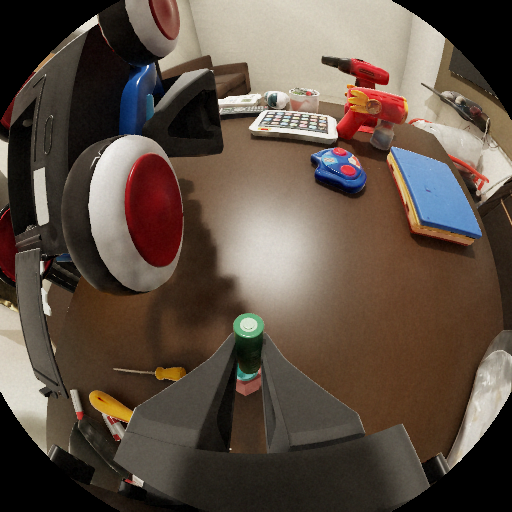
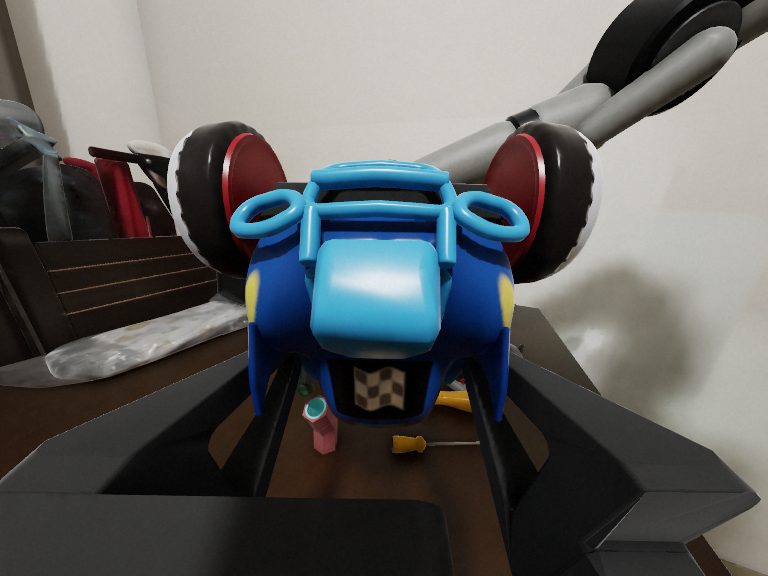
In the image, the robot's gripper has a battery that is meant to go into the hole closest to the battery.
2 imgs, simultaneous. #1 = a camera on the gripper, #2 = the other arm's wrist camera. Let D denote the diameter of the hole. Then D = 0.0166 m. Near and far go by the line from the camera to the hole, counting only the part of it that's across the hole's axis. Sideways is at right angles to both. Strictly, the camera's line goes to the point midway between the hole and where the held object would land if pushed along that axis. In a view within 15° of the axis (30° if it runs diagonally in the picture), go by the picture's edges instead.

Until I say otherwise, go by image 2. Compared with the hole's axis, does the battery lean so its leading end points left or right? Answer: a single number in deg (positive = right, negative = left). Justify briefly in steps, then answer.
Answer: Leading end at [306, 389]
20 mm back along its center line: [299, 379]
If it were straight, that would be at [299, 379]
The difference has a component of 0.3 px right
At about 1.29 px/mm, that's 0.3 / 1.29 = 0.2 mm
Its back end leans asin(0.2 / 20) = 1° that way, so its leading end points left
So: -1
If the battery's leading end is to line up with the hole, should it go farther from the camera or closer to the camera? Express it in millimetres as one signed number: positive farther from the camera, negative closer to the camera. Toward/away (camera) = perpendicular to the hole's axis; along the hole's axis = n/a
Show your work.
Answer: Image 2: leading end at [306, 389], hole at [315, 407]
Image 1: leading end at [249, 364], hole at [245, 368]
Let g be the gap along the axis, d the offset away from image 2's camera, and s the offset to the right in image 2
s ≈ 1.8 mm
In image 2 it looks 17.8 mm out along the axis: 0.49 g + 0.87 d - 0.01 s = 17.8
In image 1 it looks 2.7 mm out along the axis: 0.35 g - 0.71 d - 0.61 s = 2.7
Solving: g = 24.5 mm, d = 6.7 mm
So: -6.7
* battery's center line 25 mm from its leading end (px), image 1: [249, 348]
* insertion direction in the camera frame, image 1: [-0.03, 0.80, 0.60]
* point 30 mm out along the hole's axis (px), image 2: [306, 393]
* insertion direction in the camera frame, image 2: [0.10, 0.74, 0.66]
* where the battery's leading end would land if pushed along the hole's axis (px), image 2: [313, 401]
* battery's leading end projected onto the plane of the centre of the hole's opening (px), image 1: [249, 376]
